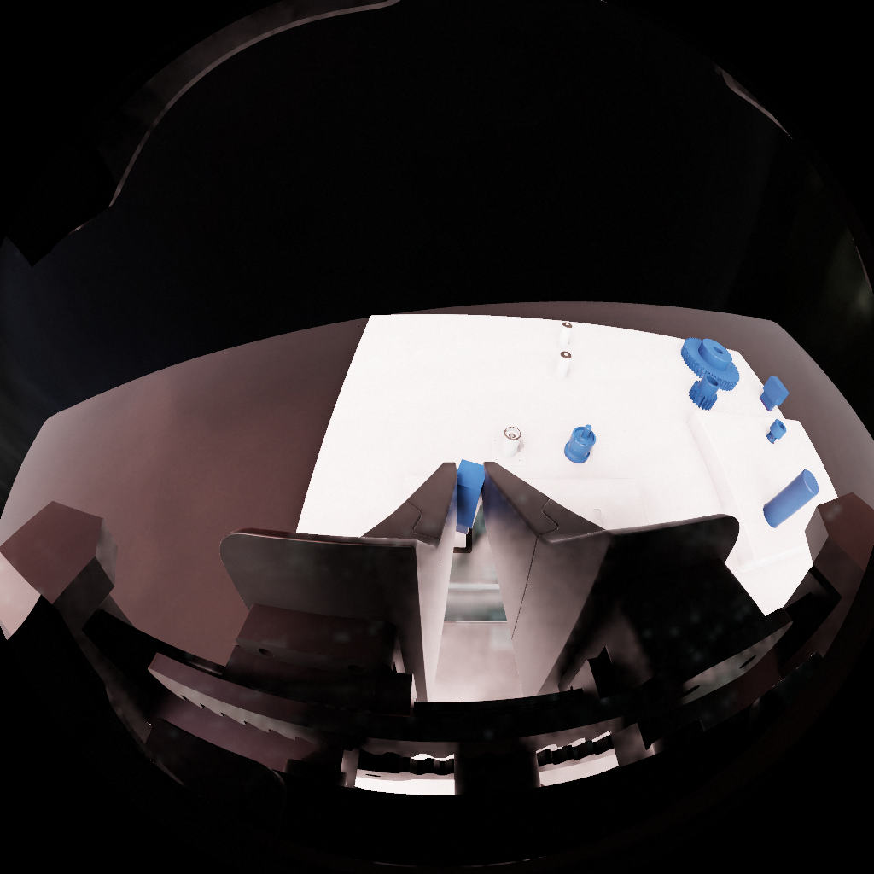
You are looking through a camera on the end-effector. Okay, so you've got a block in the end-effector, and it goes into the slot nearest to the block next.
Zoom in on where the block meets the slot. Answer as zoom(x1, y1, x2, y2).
zoom(400, 450, 540, 590)
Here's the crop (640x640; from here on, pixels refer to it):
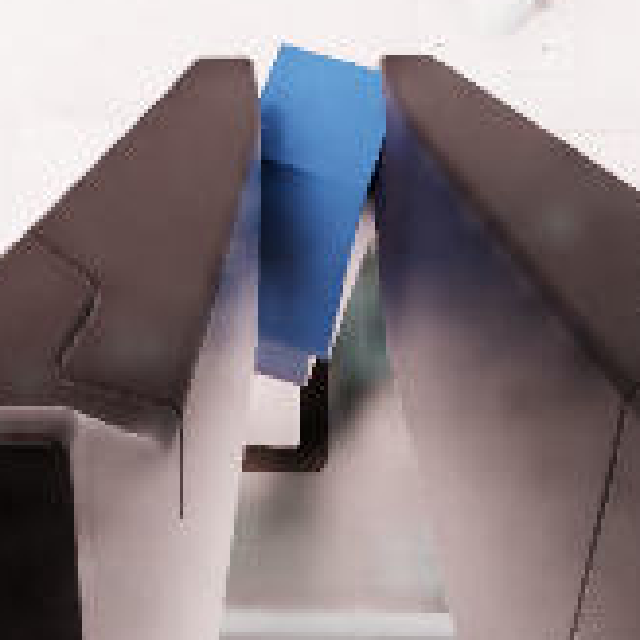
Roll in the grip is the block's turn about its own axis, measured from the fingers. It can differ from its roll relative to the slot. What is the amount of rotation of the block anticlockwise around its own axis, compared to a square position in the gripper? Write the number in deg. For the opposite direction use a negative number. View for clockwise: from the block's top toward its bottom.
-20
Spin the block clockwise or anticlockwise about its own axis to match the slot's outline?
Anticlockwise
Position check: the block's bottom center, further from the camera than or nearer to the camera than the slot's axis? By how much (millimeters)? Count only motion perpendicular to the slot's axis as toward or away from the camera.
0 mm
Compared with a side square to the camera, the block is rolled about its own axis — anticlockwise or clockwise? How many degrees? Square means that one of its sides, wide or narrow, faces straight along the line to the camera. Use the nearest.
11° clockwise
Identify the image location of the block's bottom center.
(300, 281)
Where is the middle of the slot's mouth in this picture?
(261, 347)
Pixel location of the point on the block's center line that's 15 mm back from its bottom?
(312, 191)
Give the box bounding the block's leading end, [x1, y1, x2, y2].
[227, 182, 369, 388]
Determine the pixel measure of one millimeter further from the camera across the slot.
9.9
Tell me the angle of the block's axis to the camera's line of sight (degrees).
27
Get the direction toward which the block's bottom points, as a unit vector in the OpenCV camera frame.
[0.02, 0.64, 0.77]
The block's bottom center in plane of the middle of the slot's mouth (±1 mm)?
No
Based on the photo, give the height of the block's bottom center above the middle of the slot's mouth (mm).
15
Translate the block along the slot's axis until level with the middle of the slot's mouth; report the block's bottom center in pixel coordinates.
(292, 351)
